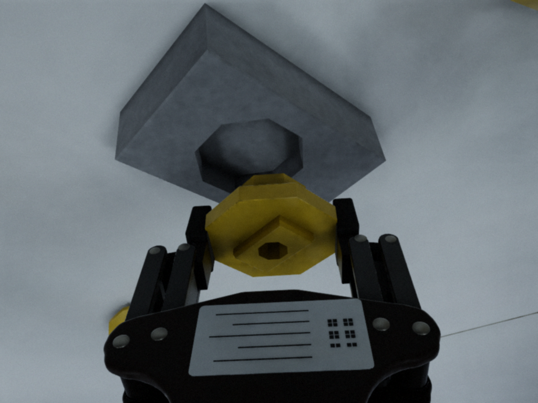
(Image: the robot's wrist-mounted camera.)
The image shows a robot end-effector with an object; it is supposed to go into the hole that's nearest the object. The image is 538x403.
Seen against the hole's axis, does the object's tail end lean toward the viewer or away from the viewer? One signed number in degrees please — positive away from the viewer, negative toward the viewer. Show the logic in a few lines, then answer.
If it were straight, the object would be seen about 52° from end-on
It's seen about 48° from end-on
Its tail end leans 52 - 48 = 4° toward the viewer, so its leading end points away from the viewer
Final answer: -4

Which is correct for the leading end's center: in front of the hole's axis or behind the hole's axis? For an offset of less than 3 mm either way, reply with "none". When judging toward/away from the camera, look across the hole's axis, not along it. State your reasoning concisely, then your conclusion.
Leading end at [271, 197], hole at [250, 160]
Gap along the axis ≈ 24.4 mm
Pushed straight in, it lands at [264, 154]
Its miss has a component of 3.7 px toward the viewer
Scale that way ≈ 1.57 px/mm
Offset = 3.7 / 1.57 = 2.4 mm
Final answer: none

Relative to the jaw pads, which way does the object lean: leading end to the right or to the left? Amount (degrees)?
Left, 1°

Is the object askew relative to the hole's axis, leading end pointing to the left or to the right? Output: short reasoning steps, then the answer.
Leading end at [271, 197]
20 mm back along its center line: [272, 237]
If it were straight, that would be at [277, 238]
The difference has a component of 4.6 px to the left
At about 2.63 px/mm, that's 4.6 / 2.63 = 1.7 mm
Its tail end leans asin(1.7 / 20) = 5° that way, so its leading end points to the right
Final answer: Right
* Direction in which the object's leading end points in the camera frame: [-0.02, -0.75, 0.66]
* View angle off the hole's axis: 47°
